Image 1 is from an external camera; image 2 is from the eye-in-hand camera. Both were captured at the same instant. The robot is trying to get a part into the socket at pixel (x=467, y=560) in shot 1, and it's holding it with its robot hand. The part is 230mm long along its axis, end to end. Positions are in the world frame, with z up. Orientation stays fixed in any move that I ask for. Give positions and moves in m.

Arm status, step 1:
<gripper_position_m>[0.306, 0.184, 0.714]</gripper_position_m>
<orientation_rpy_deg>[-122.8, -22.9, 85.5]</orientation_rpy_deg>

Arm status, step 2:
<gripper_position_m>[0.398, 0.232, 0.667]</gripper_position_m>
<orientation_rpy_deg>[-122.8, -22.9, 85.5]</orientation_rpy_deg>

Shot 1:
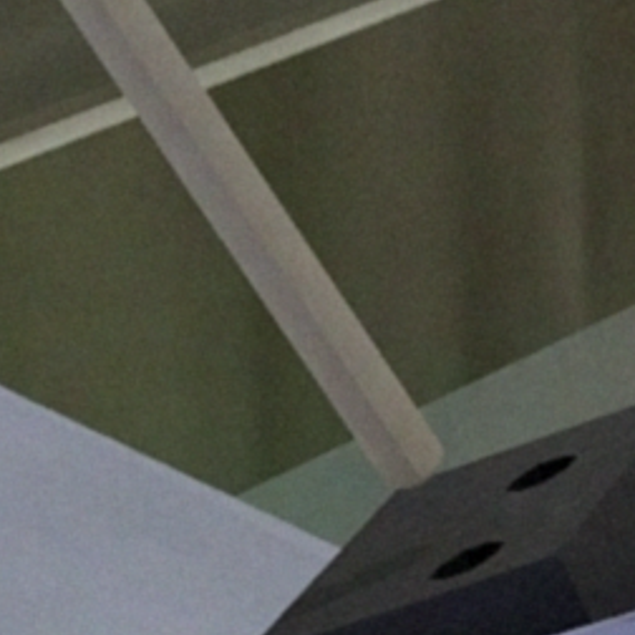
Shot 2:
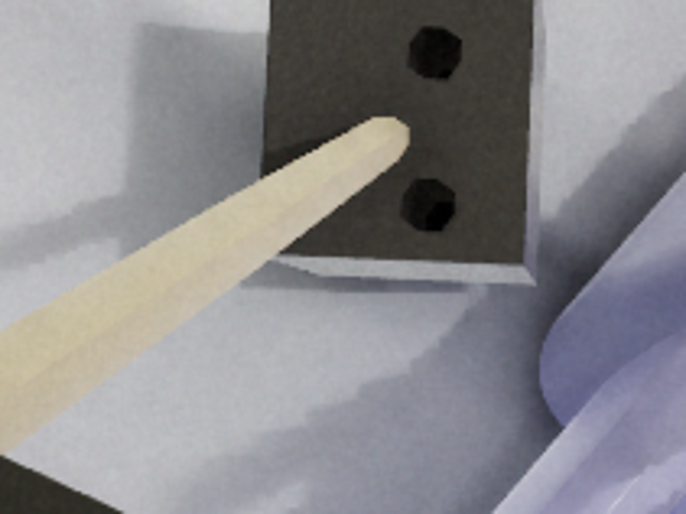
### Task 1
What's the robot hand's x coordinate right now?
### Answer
0.398 m
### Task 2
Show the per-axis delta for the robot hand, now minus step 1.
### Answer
[0.092, 0.048, -0.047]
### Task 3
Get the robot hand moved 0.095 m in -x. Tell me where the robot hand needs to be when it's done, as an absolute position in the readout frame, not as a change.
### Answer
[0.303, 0.232, 0.667]
